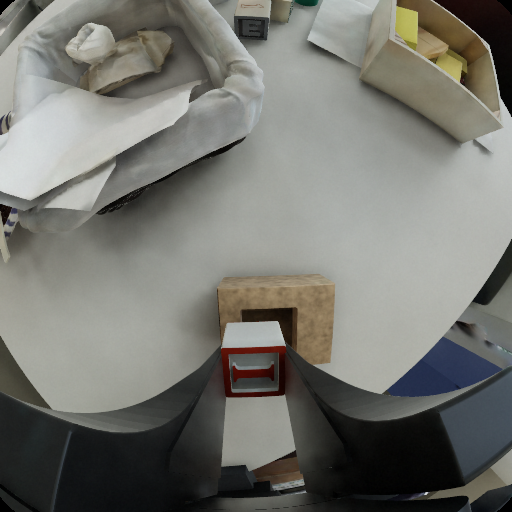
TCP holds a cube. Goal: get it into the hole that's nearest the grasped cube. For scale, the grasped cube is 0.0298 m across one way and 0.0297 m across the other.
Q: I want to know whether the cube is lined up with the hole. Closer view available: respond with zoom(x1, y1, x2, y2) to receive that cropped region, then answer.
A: zoom(150, 270, 310, 430)
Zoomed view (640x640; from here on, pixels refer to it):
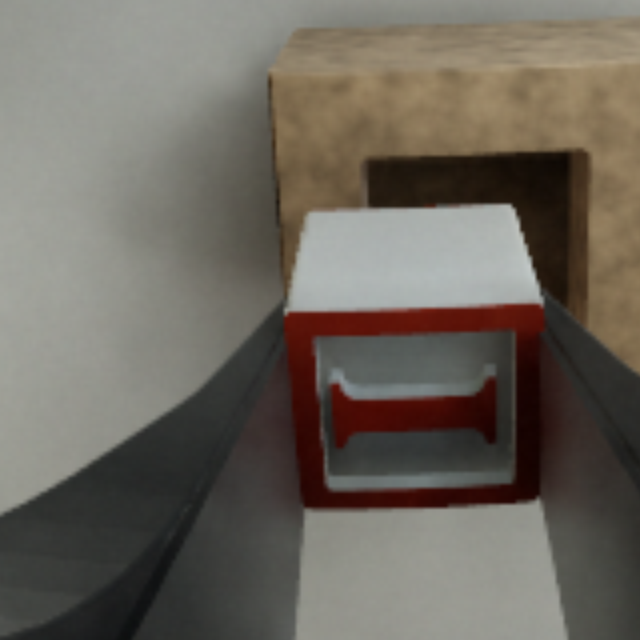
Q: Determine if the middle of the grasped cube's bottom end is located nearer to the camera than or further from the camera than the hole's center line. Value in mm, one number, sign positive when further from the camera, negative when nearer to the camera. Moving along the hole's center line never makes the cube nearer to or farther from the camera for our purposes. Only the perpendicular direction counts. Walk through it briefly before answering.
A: Leading end at (412, 299), hole at (477, 259)
Gap along the axis ≈ 10.2 mm
Pushed straight in, it lands at (412, 271)
Its miss has a component of 5.6 px further from the camera
Scale that way ≈ 5.76 px/mm
Offset = 5.6 / 5.76 = 1.0 mm
Final answer: 1.0
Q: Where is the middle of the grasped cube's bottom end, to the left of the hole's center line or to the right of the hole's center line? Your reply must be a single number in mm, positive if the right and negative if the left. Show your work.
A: Leading end at (412, 299), hole at (477, 259)
Gap along the axis ≈ 10.2 mm
Pushed straight in, it lands at (412, 271)
Its miss has a component of 66.4 px to the left
Scale that way ≈ 6.43 px/mm
Offset = 66.4 / 6.43 = 10.3 mm
Final answer: -10.3
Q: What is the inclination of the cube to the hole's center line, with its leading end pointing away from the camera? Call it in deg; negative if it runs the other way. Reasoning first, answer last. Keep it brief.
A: If it were straight, the cube would be seen about 26° from end-on
It's seen about 27° from end-on
Its tail end leans 27 - 26 = 1° further from the camera, so its leading end points nearer to the camera
Final answer: -1
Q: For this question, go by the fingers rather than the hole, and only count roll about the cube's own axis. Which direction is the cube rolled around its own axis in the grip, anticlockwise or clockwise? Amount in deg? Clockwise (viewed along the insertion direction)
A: Clockwise, 1°
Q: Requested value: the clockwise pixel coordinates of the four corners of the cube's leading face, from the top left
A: (304, 210), (514, 203), (513, 378), (318, 385)
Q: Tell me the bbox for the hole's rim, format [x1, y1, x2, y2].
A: [359, 148, 590, 359]
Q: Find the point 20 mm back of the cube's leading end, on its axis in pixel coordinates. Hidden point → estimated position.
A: (416, 370)
